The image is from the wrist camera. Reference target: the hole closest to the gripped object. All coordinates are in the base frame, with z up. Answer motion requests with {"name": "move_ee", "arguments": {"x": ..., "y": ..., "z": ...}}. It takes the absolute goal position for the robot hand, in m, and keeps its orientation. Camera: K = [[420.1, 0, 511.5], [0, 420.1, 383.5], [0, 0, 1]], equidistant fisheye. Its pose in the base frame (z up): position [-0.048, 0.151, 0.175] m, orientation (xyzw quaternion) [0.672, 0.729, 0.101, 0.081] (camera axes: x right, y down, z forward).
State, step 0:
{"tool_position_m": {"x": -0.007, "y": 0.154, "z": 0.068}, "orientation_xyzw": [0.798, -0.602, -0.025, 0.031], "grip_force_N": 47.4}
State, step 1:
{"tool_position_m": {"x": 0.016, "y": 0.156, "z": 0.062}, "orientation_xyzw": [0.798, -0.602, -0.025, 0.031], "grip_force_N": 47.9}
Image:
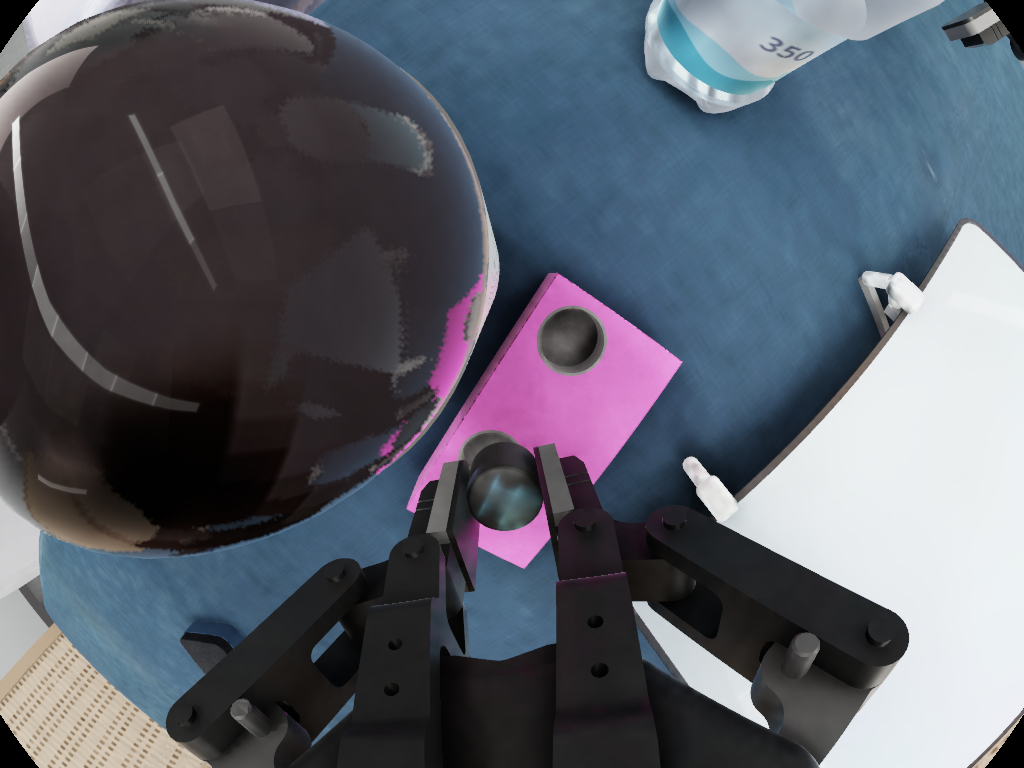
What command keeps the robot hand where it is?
{"name": "move_ee", "arguments": {"x": 0.016, "y": 0.156, "z": 0.062}}
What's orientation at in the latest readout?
[0.798, -0.602, -0.025, 0.031]
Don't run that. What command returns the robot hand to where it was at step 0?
{"name": "move_ee", "arguments": {"x": -0.007, "y": 0.154, "z": 0.068}}
